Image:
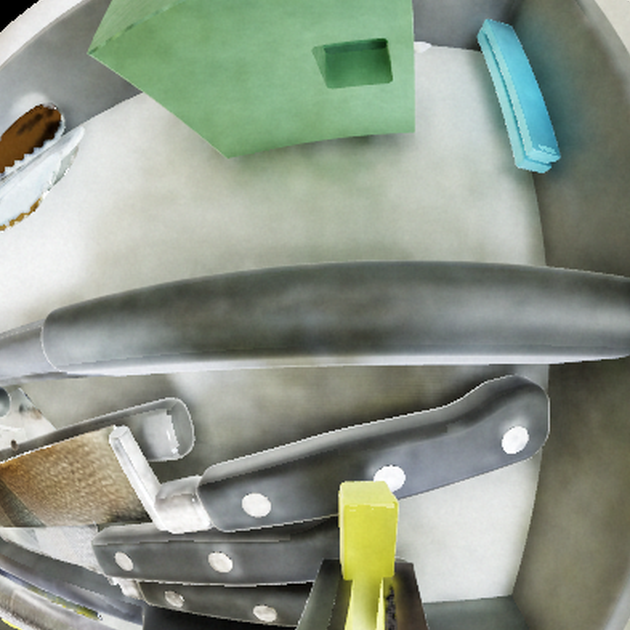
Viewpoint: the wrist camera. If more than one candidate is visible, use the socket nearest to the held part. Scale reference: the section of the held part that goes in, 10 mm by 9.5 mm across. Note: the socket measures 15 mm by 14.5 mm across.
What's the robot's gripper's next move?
Roll the held part 15.1 deg anticlockwise, as seen from its tail end. Then guide it straight in.
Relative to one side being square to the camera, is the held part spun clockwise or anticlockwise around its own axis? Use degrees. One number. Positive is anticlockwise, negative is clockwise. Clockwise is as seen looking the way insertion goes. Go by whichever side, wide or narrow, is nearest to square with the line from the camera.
-9.1
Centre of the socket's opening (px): [354, 65]
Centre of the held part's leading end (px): [367, 491]
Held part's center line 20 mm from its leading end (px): [364, 577]
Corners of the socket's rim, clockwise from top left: [310, 47], [387, 37], [393, 83], [327, 89]
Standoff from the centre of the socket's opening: 84.3 mm
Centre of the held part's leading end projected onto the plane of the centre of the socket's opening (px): [350, 60]
